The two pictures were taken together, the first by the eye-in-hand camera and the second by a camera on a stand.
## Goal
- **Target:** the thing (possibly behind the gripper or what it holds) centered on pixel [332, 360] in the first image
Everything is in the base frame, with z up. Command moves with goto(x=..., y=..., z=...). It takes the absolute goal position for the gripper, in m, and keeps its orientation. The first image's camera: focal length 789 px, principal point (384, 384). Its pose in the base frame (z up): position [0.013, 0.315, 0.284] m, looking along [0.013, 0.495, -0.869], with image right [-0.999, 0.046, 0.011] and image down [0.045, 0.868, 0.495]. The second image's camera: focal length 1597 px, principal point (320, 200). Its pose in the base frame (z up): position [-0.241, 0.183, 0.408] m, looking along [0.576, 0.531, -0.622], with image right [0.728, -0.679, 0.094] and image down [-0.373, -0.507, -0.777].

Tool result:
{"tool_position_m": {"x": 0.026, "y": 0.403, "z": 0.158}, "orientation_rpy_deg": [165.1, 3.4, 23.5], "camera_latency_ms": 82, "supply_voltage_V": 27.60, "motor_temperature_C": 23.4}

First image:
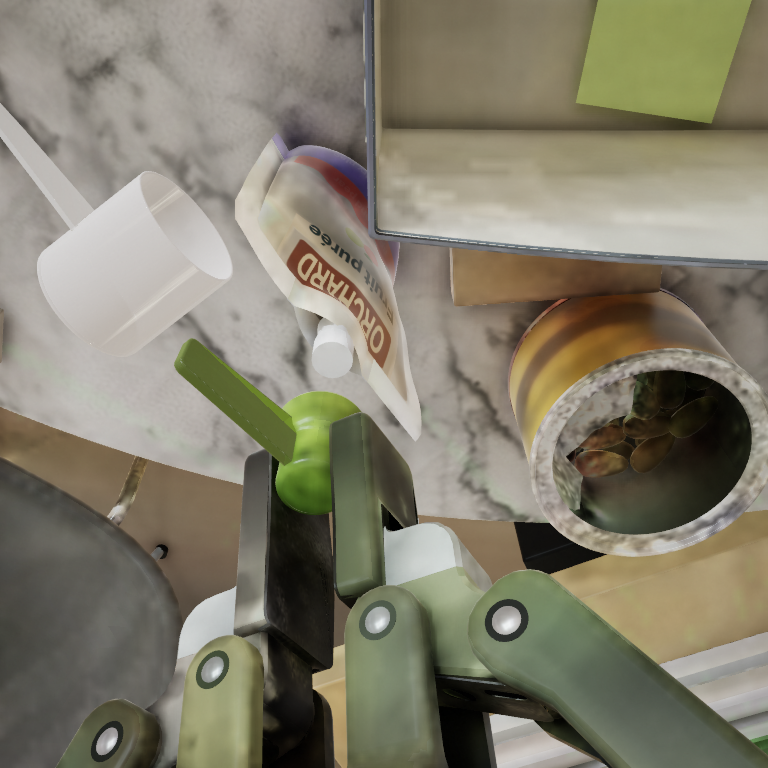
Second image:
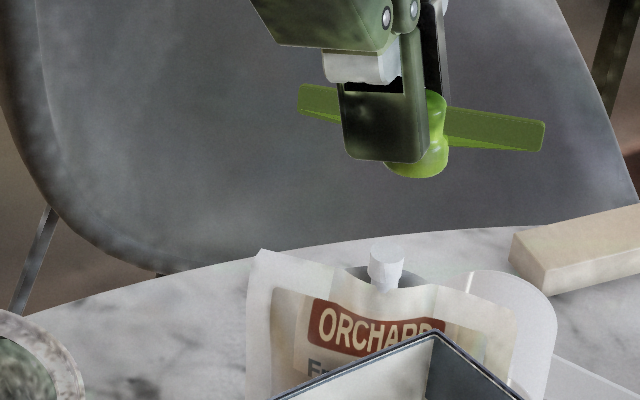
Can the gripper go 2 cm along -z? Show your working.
Now at {"x": 0.026, "y": 0.403, "z": 0.158}
Move by {"x": 0.000, "y": 0.000, "z": -0.020}
x: 0.026 + 0.000 = 0.026
y: 0.403 + 0.000 = 0.403
z: 0.158 - 0.020 = 0.138
Answer: goto(x=0.026, y=0.403, z=0.138)
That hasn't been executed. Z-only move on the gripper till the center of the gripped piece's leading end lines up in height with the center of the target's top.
goto(x=0.026, y=0.403, z=0.124)
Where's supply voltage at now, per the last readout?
27.60 V
